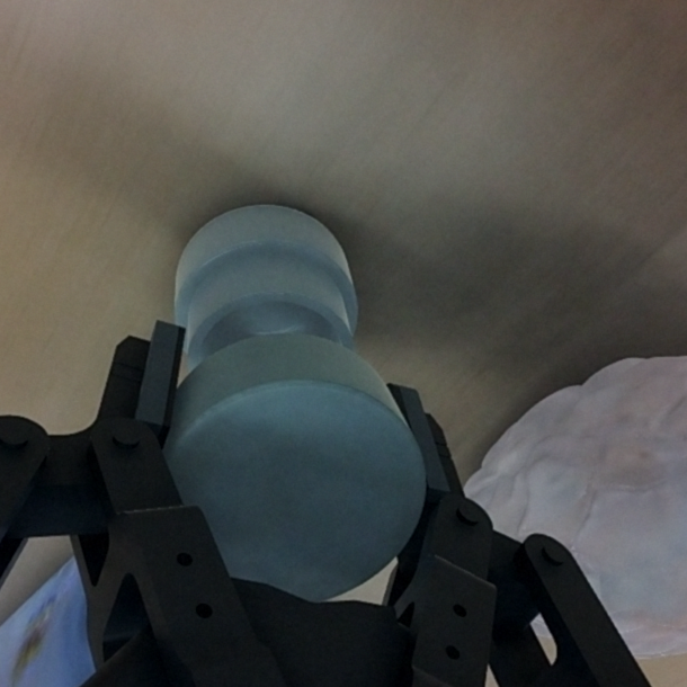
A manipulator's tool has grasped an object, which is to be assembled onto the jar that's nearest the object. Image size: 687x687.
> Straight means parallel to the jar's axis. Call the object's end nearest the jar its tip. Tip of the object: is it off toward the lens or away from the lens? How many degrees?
Away from the lens, 14°

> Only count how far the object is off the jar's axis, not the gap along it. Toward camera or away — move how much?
5.3 mm away from the camera.

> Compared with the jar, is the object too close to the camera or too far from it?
Too close

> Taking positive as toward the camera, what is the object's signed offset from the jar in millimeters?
+5.3 mm

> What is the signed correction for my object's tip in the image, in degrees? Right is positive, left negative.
3°

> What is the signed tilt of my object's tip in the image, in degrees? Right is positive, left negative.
-3°
